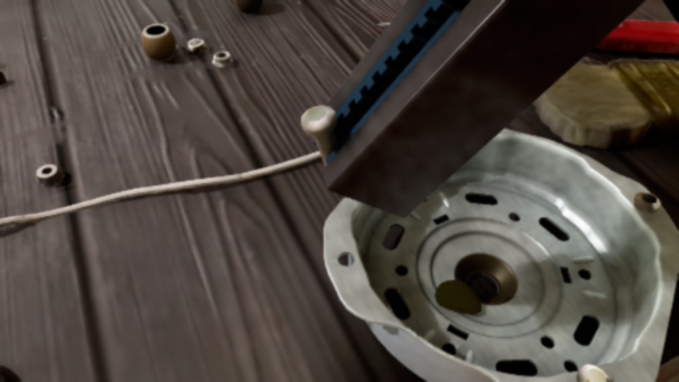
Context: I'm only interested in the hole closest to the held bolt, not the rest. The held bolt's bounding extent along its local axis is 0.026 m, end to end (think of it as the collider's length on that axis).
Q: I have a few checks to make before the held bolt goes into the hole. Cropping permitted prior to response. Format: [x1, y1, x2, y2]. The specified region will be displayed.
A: [250, 80, 480, 310]
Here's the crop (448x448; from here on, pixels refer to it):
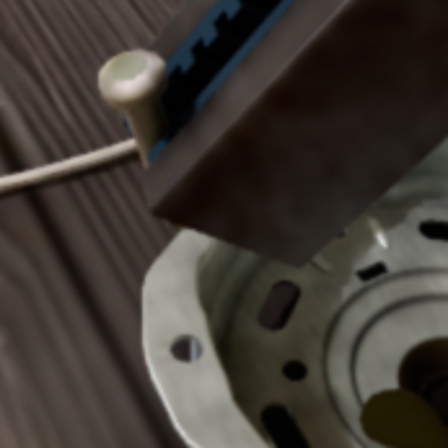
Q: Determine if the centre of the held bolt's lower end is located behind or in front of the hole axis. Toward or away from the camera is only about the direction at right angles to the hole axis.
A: Behind
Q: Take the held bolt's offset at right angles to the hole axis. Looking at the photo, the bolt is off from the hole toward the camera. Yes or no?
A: No
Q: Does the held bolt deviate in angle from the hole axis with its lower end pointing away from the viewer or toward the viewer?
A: Away
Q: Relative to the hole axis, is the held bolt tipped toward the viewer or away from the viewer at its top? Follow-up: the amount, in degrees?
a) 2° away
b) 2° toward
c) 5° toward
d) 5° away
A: c
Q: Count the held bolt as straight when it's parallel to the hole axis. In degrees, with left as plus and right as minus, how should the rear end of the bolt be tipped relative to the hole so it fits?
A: -15°
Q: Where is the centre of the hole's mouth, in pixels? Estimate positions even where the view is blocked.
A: [186, 348]
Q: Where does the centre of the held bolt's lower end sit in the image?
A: [183, 220]
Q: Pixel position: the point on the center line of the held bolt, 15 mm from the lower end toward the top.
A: [153, 138]
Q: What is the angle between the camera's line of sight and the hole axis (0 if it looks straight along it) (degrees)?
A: 37°
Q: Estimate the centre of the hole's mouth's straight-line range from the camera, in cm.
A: 14.6 cm
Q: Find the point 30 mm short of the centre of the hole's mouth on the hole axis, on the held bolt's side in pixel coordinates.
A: [197, 192]
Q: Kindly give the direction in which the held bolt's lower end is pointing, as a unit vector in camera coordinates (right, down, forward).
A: [0.23, 0.62, 0.75]
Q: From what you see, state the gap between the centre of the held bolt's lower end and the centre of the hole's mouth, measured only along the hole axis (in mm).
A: 22 mm
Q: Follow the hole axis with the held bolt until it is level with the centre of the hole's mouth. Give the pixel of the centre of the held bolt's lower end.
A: [176, 331]
